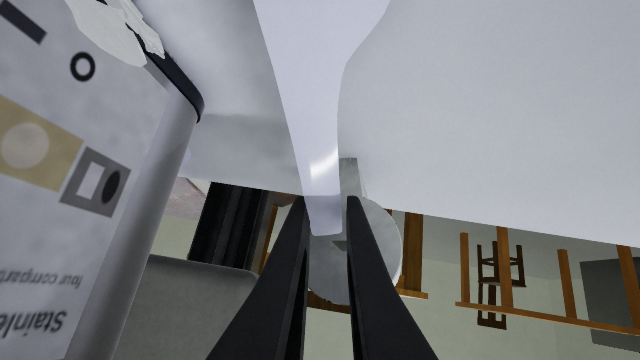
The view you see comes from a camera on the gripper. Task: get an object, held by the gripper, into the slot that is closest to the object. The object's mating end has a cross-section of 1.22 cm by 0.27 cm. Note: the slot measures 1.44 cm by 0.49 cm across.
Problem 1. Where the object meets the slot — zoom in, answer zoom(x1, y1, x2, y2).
zoom(260, 170, 380, 290)
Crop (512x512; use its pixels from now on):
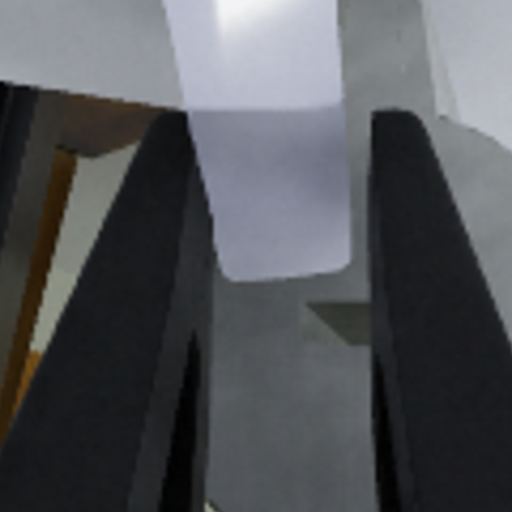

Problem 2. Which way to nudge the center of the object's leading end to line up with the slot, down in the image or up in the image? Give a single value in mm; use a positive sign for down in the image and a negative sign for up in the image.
2.3

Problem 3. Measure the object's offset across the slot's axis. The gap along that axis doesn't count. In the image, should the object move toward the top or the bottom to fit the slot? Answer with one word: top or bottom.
bottom

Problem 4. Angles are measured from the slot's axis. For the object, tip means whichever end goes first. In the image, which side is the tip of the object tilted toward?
Left

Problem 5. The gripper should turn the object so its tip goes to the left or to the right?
So the tip goes to the right.

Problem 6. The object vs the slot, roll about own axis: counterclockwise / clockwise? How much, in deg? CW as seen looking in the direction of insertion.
9° counterclockwise

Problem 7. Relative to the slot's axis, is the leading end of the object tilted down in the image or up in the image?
Down

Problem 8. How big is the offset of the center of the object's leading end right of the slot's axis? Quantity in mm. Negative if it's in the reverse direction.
-4.7

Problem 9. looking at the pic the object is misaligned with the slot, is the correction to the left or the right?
to the right

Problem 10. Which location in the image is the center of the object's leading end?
(285, 270)

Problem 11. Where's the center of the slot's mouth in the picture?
(364, 323)

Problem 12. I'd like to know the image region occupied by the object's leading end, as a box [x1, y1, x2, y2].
[234, 254, 337, 285]

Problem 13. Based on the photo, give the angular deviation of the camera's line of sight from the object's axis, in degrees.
17

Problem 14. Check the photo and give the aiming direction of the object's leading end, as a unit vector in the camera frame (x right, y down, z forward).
[0.04, 0.46, 0.89]

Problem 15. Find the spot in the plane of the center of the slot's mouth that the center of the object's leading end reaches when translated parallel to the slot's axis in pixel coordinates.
(321, 304)

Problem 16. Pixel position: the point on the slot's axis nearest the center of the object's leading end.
(334, 291)
